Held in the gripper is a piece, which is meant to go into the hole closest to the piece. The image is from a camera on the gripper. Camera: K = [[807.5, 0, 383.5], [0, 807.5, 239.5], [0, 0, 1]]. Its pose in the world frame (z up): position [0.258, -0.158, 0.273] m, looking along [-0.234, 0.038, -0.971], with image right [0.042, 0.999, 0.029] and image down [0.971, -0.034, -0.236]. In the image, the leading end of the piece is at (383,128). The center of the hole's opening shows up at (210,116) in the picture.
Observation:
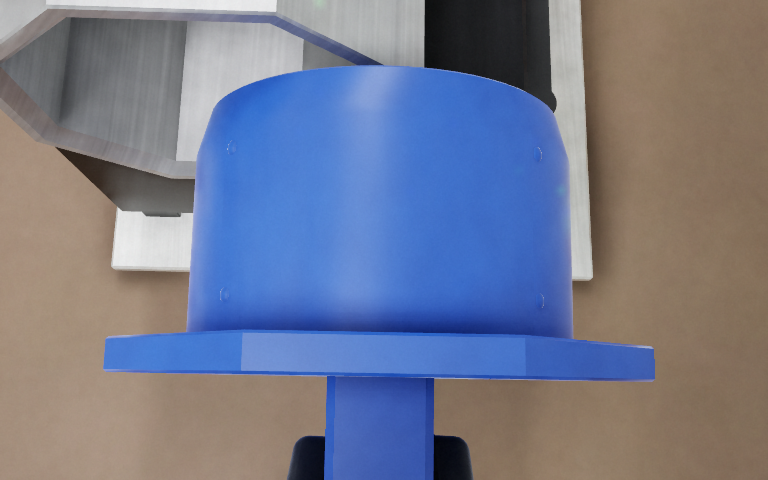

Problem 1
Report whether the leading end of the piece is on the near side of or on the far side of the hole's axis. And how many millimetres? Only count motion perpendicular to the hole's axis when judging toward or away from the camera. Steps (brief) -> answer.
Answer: Leading end at (383,128), hole at (210,116)
Gap along the axis ≈ 2.7 mm
Pushed straight in, it lands at (384,109)
Its miss has a component of 17.8 px to the near side
Scale that way ≈ 2.79 px/mm
Offset = 17.8 / 2.79 = 6.4 mm
Answer: 6.4 mm to the near side

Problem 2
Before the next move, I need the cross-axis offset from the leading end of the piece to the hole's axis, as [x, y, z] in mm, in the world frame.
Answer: [-1.4, -24.2, -4.1]

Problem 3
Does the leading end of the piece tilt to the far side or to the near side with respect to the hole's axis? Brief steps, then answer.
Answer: If it were straight, the piece would be seen about 68° from end-on
It's seen about 72° from end-on
Its rear end leans 72 - 68 = 4° to the far side, so its leading end points to the near side
Answer: near side

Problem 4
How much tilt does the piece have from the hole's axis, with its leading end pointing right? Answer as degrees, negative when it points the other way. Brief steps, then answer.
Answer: Leading end at (383,128)
30 mm back along its center line: (379,353)
If it were straight, that would be at (379,352)
The difference has a component of 1.8 px right
At about 7.81 px/mm, that's 1.8 / 7.81 = 0.2 mm
Its rear end leans asin(0.2 / 30) = 0° that way
Answer: 0

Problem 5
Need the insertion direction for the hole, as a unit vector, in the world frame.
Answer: [-1.00, 0.06, 0.00]

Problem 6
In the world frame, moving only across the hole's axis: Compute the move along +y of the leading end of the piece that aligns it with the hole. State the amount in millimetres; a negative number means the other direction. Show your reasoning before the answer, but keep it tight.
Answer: Move right ≈ -23.7 mm, along [0.06, 0.99, -0.09]
Move to the far side ≈ 6.4 mm, along [-0.01, -0.09, -1.00]
y: -23.7 × 0.99 + 6.4 × -0.09 = -24.0 mm
Answer: -24.0

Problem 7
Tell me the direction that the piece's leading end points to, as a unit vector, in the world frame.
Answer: [-1.00, 0.06, 0.07]

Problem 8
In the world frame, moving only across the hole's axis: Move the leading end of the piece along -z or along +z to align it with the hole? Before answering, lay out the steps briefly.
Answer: Move right ≈ -23.7 mm, along [0.06, 0.99, -0.09]
Move to the far side ≈ 6.4 mm, along [-0.01, -0.09, -1.00]
z: -23.7 × -0.09 + 6.4 × -1.0 = -4.3 mm
Answer: -z
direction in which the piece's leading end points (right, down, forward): [0.02, -0.99, 0.17]
